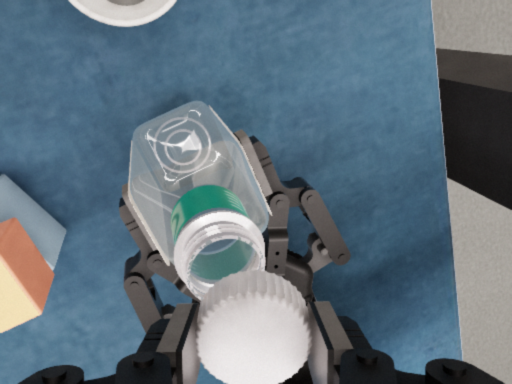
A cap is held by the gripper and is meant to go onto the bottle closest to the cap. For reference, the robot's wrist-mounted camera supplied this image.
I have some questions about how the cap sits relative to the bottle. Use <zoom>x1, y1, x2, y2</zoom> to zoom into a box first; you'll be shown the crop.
<zoom>120, 144, 360, 384</zoom>
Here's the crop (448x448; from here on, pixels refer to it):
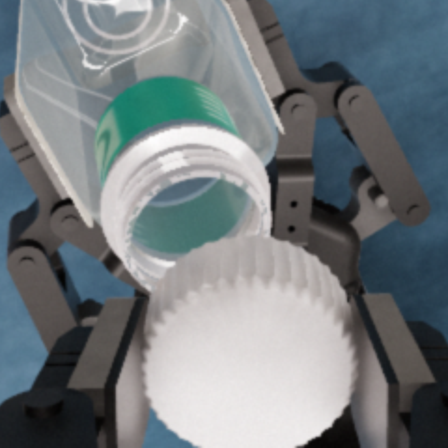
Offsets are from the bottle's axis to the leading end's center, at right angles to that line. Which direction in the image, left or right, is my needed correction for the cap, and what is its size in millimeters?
Left, 3.1 mm
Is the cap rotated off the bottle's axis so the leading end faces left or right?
Right
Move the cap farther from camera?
No
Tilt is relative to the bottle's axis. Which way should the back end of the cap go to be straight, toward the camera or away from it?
Away from the camera, by 4°.
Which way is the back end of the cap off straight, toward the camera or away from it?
Toward the camera, by 4°.
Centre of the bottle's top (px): [198, 238]
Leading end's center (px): [248, 323]
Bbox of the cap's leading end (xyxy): [145, 233, 351, 407]
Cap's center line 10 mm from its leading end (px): [248, 359]
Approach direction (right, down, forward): [-0.24, -0.34, 0.91]
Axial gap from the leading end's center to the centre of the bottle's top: 25.5 mm
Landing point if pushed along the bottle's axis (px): [219, 251]
